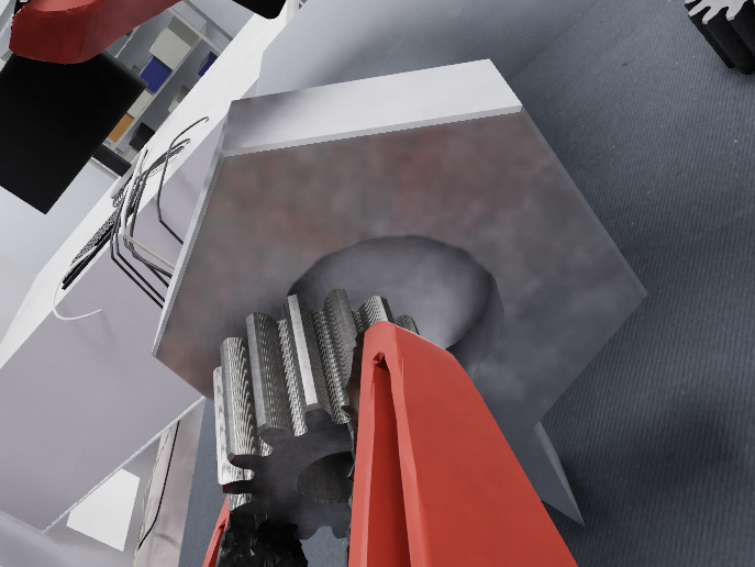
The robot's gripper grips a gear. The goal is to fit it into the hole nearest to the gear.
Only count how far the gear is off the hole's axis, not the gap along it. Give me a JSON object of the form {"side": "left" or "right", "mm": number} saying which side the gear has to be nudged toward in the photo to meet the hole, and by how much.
{"side": "right", "mm": 14.9}
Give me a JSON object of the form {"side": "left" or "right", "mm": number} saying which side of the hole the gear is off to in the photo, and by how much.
{"side": "left", "mm": 14.9}
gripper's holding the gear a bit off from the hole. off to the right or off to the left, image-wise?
to the left
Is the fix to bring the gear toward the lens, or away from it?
Toward the lens, 4.7 mm.
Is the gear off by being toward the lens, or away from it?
Away from the lens, 4.7 mm.
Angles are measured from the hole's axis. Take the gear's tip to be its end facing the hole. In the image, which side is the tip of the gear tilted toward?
Left
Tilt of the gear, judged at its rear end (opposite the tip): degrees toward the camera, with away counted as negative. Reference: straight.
-6°
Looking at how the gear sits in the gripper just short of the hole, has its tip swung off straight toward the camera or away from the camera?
Its tip has swung 6° toward the camera.
